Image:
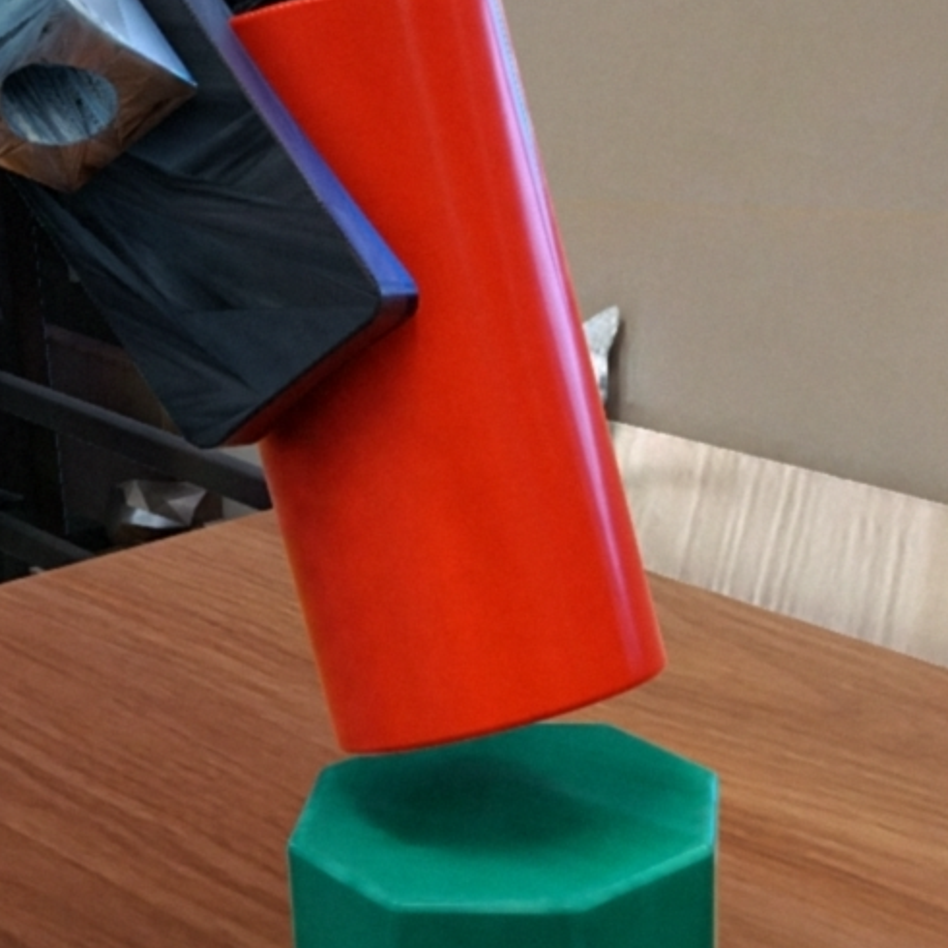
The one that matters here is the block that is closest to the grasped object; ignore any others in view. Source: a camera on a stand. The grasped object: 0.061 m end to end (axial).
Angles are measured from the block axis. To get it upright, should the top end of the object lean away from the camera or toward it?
toward
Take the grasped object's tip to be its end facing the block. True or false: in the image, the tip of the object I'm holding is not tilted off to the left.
True
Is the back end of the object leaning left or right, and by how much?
Left, 12°
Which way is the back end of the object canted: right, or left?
It's canted left.
